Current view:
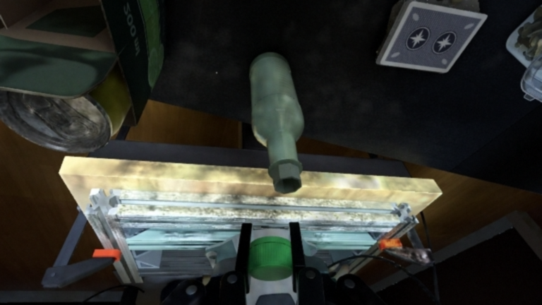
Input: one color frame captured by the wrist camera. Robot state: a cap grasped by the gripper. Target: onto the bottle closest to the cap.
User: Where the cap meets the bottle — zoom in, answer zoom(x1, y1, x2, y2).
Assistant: zoom(190, 150, 330, 290)
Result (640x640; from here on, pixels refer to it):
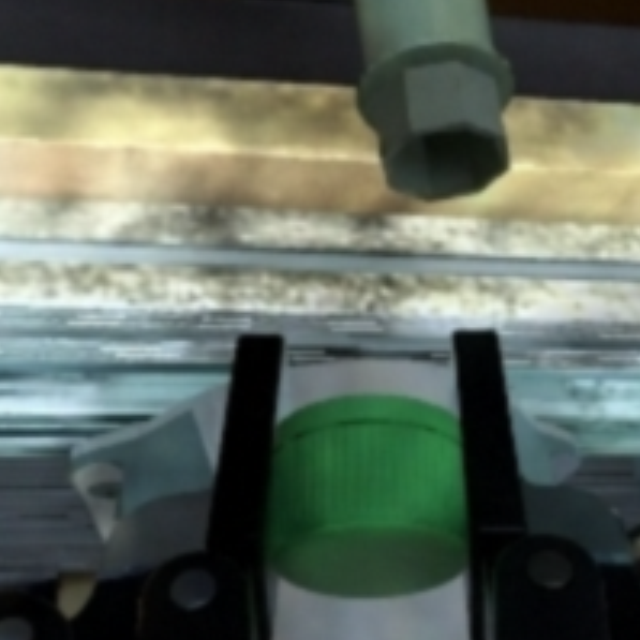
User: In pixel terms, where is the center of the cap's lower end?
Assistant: (369, 440)
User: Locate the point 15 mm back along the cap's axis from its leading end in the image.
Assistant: (371, 558)
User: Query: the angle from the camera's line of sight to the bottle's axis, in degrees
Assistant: 54.8 degrees
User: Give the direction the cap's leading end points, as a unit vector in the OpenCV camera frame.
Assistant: [-0.02, -0.70, 0.72]
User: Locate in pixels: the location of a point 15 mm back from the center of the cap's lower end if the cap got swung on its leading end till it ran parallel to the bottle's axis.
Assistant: (379, 560)
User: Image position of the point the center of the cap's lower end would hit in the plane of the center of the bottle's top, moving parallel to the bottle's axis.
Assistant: (347, 183)
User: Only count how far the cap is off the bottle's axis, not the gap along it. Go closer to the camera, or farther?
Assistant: Closer.
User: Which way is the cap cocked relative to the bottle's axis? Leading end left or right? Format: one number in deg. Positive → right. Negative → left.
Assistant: +3.4
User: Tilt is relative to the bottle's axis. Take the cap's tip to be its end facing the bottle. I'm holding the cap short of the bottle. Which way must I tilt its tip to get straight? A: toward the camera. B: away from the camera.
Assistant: A
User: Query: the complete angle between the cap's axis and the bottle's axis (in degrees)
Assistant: 4.4 degrees
